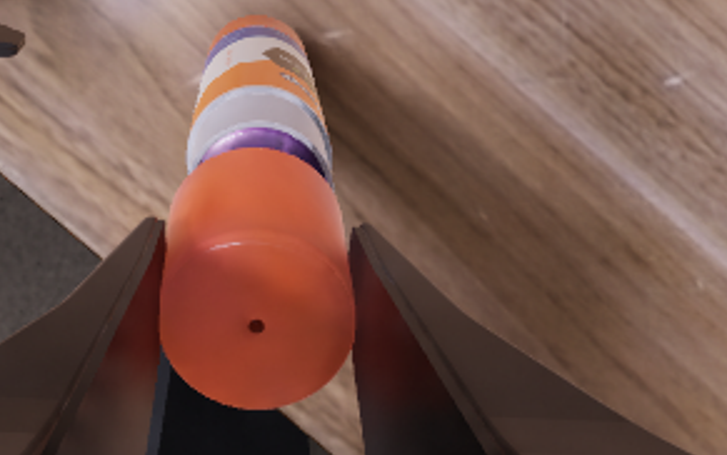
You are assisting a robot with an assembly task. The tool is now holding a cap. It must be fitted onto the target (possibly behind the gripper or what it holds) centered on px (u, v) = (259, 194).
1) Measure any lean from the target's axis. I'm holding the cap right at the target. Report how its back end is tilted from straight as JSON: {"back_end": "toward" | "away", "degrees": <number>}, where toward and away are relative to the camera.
{"back_end": "away", "degrees": 7.7}
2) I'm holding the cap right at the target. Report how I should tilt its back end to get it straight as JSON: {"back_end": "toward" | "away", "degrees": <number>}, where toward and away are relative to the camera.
{"back_end": "toward", "degrees": 7.7}
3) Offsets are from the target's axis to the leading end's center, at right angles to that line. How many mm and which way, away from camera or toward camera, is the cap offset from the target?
1.8 mm away from the camera.
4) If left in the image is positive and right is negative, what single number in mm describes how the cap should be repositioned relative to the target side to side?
-0.8 mm
